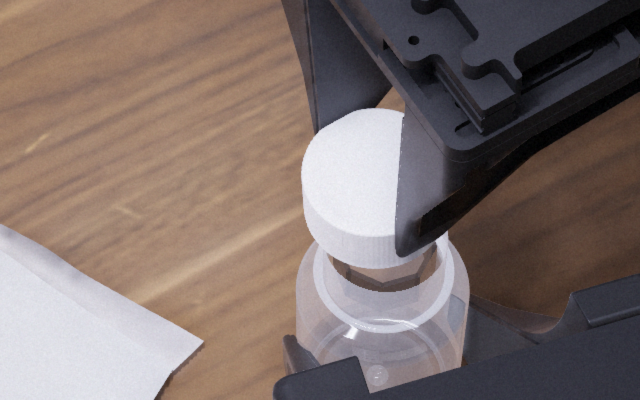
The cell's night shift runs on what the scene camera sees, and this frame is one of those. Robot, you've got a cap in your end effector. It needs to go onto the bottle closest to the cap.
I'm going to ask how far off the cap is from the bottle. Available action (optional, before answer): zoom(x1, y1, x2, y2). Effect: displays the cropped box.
zoom(240, 90, 470, 320)
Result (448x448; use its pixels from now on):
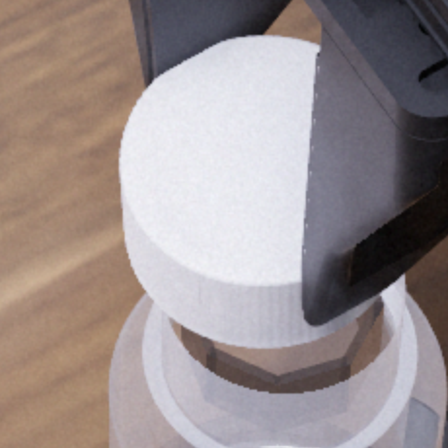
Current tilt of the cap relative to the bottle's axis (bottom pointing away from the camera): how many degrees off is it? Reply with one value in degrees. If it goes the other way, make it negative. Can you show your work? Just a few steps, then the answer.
If it were straight, the cap would be seen about 31° from end-on
It's seen about 29° from end-on
Its top leans 31 - 29 = 2° closer to the camera, so its bottom points farther from the camera
=> 2
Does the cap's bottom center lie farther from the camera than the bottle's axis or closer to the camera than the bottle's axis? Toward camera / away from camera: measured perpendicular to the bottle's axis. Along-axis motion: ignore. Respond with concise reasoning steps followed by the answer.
Bottom at (265, 223), bottle at (283, 296)
Gap along the axis ≈ 3.5 mm
Pushed straight on, it lands at (264, 237)
Its miss has a component of 57.9 px farther from the camera
Scale that way ≈ 6.55 px/mm
Offset = 57.9 / 6.55 = 8.8 mm
=> farther
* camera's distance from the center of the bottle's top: 65.9 cm
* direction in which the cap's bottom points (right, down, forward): [0.04, 0.48, 0.88]
